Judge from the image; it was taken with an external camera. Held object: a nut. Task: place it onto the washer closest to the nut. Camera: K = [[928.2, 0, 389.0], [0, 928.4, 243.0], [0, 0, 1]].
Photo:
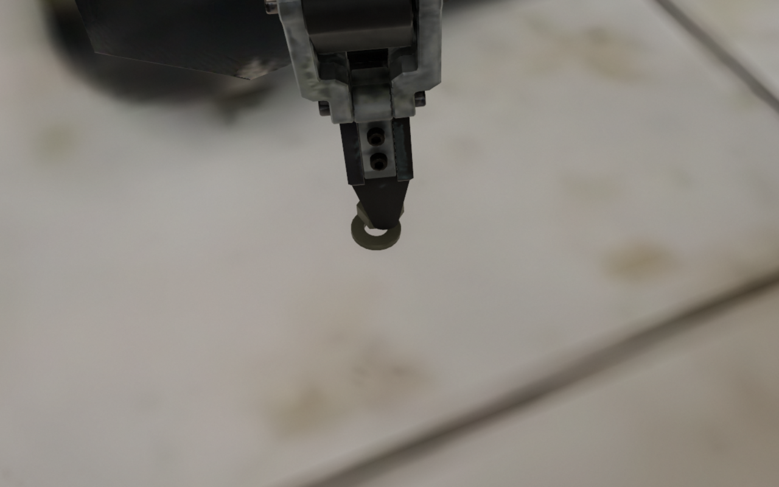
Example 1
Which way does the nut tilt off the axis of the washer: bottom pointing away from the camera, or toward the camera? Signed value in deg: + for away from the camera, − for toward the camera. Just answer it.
-2
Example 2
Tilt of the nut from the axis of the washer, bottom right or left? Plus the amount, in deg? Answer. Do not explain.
right, 5°
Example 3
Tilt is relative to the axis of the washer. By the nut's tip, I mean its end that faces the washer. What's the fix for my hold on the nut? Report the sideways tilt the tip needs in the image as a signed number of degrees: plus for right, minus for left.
-5°
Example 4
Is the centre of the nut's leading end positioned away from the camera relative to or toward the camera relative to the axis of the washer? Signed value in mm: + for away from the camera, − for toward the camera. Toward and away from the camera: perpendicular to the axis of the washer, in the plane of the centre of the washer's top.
2.8
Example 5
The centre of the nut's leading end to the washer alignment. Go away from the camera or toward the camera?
toward
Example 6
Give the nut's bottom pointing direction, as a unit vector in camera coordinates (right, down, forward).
[0.05, 0.65, 0.76]
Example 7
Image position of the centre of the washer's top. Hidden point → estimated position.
(376, 226)
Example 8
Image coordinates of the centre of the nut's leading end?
(380, 214)
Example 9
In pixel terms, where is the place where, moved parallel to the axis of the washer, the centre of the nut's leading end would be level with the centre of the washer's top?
(380, 220)
